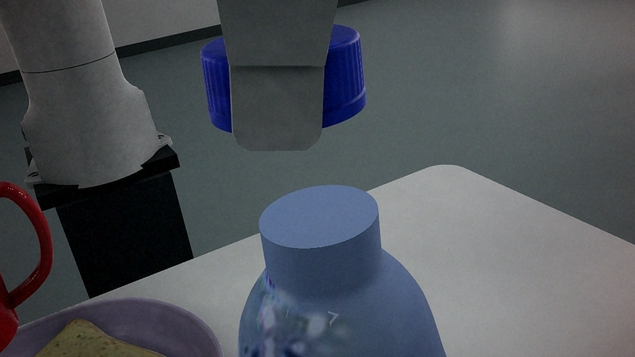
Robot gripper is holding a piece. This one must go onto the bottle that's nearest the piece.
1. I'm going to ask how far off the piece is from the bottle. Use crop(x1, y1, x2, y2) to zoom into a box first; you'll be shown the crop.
crop(180, 20, 460, 300)
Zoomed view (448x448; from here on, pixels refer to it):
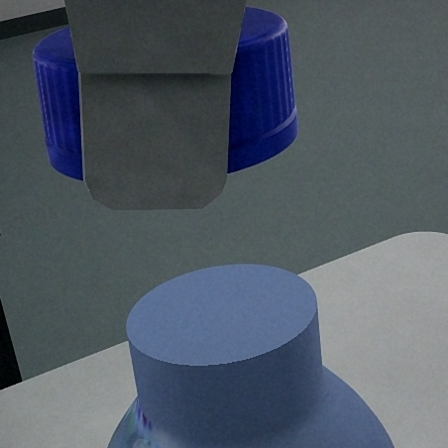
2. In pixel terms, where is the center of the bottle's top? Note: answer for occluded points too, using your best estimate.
[221, 309]
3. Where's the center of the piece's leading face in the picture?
[173, 140]
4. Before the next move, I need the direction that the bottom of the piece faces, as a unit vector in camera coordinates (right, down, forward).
[0.09, 0.90, 0.43]
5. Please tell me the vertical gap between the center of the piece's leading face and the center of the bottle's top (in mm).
32.3 mm
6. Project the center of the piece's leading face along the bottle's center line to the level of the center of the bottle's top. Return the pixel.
[200, 312]
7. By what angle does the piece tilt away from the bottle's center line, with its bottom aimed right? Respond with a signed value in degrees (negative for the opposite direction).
-2
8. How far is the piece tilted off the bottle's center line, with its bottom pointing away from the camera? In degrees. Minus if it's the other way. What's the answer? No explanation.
-1
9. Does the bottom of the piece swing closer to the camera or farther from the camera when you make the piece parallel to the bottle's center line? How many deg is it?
farther, 1°
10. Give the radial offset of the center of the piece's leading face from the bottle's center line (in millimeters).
3.8 mm
